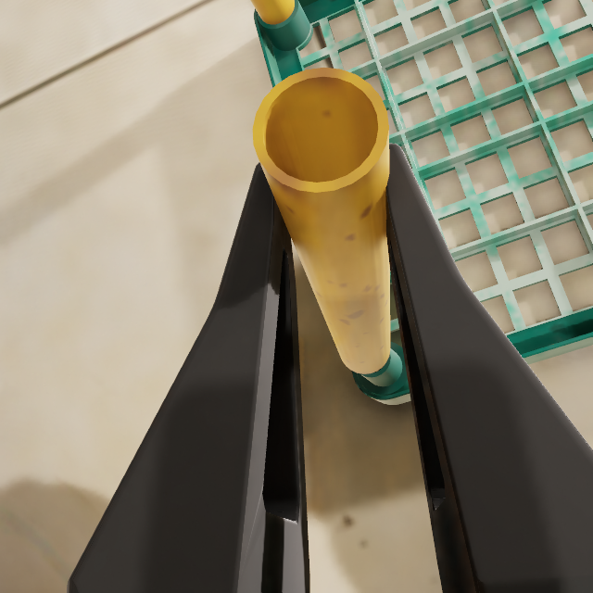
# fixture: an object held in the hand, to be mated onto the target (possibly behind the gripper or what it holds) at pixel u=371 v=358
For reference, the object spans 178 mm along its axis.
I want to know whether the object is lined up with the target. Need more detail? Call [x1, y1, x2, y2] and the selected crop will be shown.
[280, 290, 410, 420]
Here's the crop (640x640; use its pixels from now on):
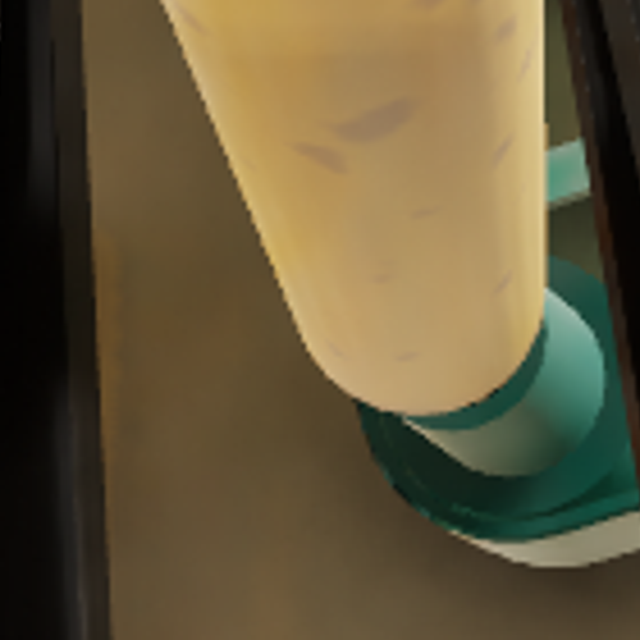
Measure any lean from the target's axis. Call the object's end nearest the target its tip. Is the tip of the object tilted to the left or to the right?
The tip is tilted to the left.
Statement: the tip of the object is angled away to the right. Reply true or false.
false
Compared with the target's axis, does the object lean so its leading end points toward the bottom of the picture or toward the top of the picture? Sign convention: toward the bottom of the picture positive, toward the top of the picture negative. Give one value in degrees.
-1.5
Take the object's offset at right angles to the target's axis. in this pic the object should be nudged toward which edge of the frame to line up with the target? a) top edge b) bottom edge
b
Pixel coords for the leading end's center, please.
(418, 290)
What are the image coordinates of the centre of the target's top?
(451, 335)
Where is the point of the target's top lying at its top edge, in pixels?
(448, 240)
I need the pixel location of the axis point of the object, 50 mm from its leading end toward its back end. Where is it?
(390, 152)
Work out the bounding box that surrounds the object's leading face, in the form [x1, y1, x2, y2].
[293, 167, 545, 415]
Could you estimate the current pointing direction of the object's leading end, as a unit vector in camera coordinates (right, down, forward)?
[0.13, 0.25, 0.96]
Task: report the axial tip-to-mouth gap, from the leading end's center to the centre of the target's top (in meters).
0.0099 m
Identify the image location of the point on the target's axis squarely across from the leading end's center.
(422, 312)
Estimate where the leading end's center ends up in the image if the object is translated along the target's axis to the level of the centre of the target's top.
(448, 313)
